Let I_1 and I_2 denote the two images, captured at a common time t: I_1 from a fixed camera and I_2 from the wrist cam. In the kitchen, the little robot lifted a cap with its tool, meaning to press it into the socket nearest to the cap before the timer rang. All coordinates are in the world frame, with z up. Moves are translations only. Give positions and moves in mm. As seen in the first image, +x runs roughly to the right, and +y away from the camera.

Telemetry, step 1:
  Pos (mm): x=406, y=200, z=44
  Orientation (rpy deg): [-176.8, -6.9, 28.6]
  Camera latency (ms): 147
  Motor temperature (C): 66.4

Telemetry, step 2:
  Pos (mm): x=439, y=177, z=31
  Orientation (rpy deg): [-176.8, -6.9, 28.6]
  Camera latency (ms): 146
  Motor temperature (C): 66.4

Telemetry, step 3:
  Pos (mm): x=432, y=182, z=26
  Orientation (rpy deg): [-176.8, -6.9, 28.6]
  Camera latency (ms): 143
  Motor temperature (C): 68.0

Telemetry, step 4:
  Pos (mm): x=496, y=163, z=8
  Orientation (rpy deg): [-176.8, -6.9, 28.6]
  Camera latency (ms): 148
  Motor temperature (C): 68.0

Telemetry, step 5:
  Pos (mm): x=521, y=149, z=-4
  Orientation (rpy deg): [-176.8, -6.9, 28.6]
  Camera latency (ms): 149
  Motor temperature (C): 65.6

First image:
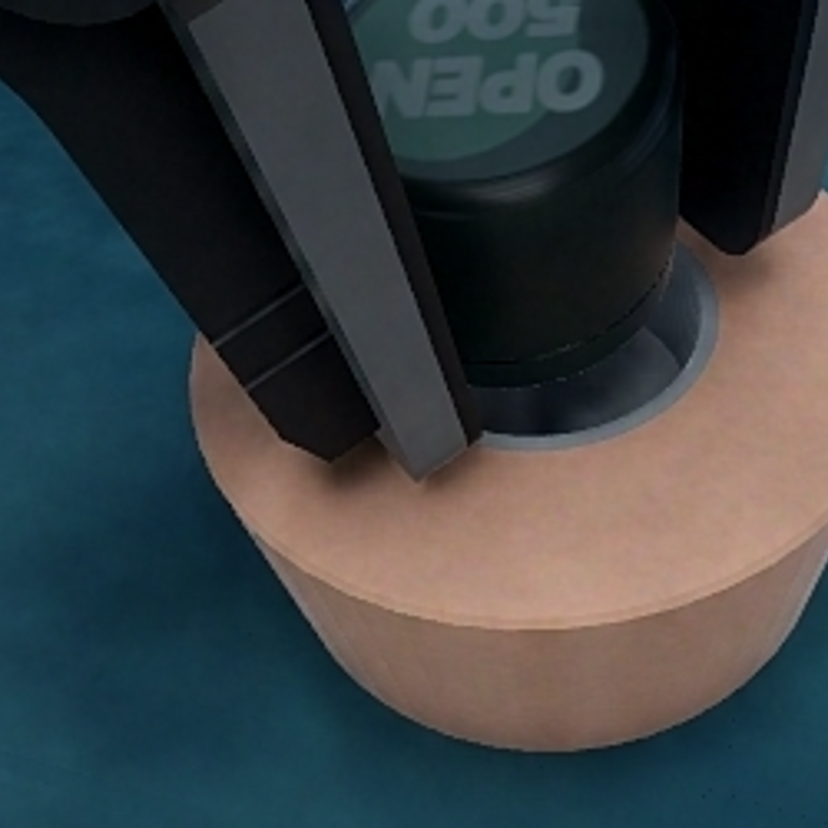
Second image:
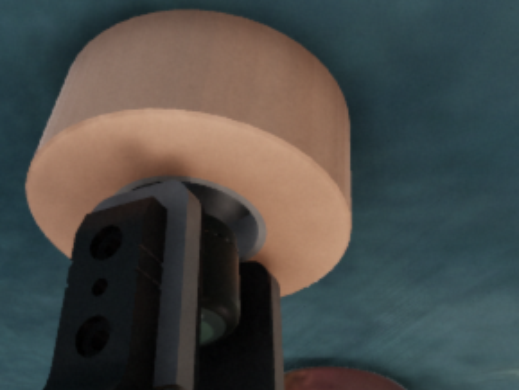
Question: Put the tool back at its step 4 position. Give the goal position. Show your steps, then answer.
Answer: Now at x=521, y=149, z=-4
Move by x=-25, y=14, z=12
x: 521 - 25 = 496
y: 149 + 14 = 163
z: -4 + 12 = 8
=> x=496, y=163, z=8
